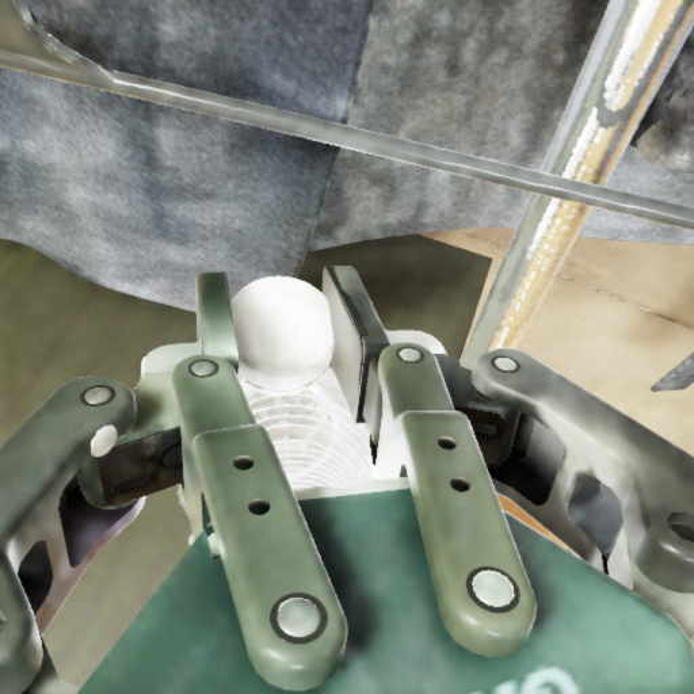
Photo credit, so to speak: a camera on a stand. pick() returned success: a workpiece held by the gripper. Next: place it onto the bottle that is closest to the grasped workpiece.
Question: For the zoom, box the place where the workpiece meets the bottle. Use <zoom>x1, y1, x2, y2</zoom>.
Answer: <zoom>150, 220, 420, 490</zoom>
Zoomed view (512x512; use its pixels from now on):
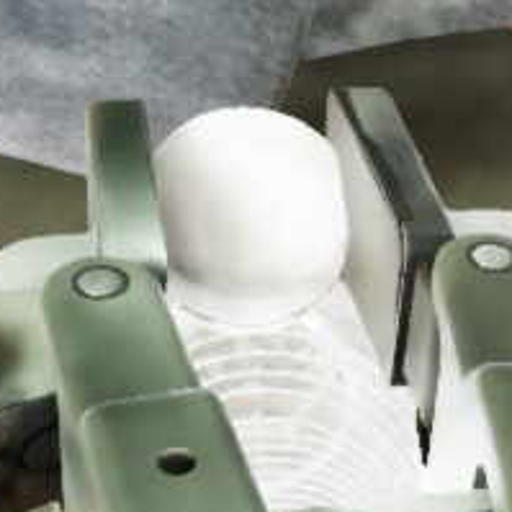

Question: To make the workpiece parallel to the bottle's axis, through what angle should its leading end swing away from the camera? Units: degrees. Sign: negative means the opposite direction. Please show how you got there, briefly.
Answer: If it were straight, the workpiece would be seen about 29° from end-on
It's seen about 26° from end-on
Its rear end leans 29 - 26 = 3° nearer to the camera, so its leading end points further from the camera
Answer: -3

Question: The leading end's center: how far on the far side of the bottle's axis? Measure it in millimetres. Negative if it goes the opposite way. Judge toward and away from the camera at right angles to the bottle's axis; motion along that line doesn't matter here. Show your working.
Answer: Leading end at (242, 237), bottle at (250, 356)
Gap along the axis ≈ 5.1 mm
Pushed straight on, it lands at (243, 254)
Its miss has a component of 102.2 px further from the camera
Scale that way ≈ 6.64 px/mm
Offset = 102.2 / 6.64 = 15.4 mm
Answer: 15.4

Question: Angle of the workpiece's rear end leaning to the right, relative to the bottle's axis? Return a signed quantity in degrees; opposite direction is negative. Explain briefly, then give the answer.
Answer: Leading end at (242, 237)
10 mm back along its center line: (249, 203)
If it were straight, that would be at (239, 199)
The difference has a component of 10.0 px to the right
At about 7.82 px/mm, that's 10.0 / 7.82 = 1.3 mm
Its rear end leans asin(1.3 / 10) = 7° that way, so its leading end points to the left
Answer: 7
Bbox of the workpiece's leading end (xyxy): [135, 145, 345, 335]
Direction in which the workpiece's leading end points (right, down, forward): [-0.18, 0.43, 0.89]
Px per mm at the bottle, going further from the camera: 6.9
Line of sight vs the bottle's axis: 24°
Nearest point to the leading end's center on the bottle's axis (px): (249, 341)
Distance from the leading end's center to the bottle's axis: 15.4 mm
